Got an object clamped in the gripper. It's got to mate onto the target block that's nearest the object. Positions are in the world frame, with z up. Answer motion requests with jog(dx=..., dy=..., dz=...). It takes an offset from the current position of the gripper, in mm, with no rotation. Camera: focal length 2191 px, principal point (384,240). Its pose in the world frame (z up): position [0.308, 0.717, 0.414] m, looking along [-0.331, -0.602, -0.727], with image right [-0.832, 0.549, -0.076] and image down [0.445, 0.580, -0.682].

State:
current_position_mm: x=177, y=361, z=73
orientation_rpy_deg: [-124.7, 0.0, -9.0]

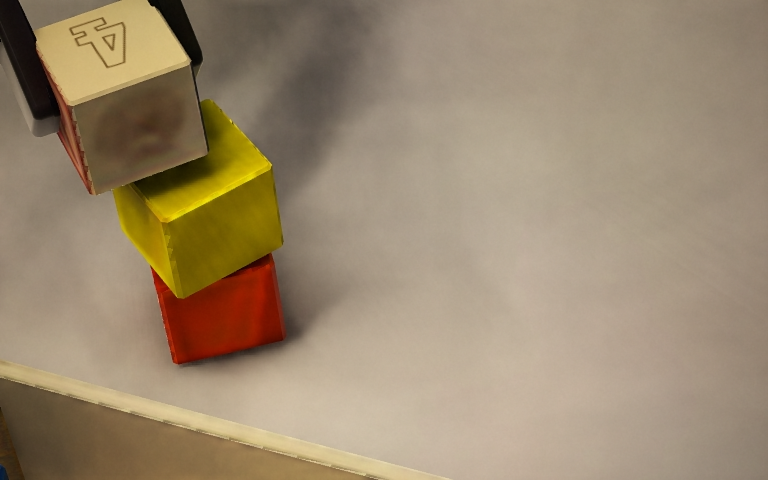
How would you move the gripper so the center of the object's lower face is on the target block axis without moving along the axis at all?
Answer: jog(dx=-10, dy=8, dz=0)
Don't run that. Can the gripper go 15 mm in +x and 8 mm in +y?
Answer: jog(dx=15, dy=8, dz=0)
